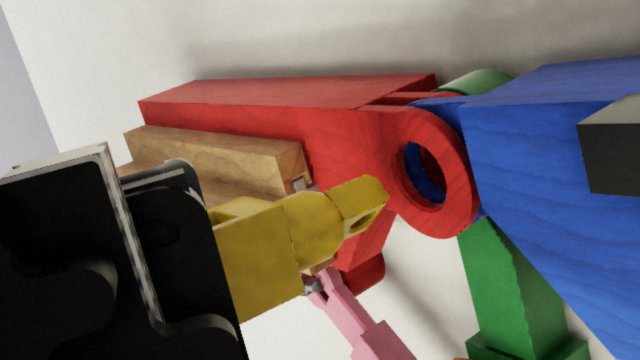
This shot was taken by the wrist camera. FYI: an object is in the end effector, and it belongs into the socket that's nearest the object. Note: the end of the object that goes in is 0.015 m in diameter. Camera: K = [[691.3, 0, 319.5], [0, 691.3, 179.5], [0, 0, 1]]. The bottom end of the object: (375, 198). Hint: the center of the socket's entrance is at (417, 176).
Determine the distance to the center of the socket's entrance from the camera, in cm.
18.0 cm

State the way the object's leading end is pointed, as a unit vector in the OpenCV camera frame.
[0.81, -0.32, 0.49]

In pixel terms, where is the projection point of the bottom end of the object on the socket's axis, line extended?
(389, 192)

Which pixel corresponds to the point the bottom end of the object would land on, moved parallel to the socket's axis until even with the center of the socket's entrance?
(403, 183)

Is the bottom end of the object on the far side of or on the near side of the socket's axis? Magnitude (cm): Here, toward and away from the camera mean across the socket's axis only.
Far side, 0.72 cm

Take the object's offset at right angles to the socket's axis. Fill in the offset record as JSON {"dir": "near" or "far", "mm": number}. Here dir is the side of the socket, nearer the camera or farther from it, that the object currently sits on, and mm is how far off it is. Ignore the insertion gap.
{"dir": "far", "mm": 7.2}

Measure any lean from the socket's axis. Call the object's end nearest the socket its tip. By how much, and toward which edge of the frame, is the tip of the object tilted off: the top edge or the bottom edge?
4° toward the bottom edge

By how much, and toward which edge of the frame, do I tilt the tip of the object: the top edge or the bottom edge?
4° toward the top edge

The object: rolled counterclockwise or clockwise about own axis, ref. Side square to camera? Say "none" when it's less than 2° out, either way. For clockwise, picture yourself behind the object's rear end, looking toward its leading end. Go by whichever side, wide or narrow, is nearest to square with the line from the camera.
Counterclockwise

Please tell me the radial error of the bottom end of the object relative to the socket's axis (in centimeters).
0.72 cm
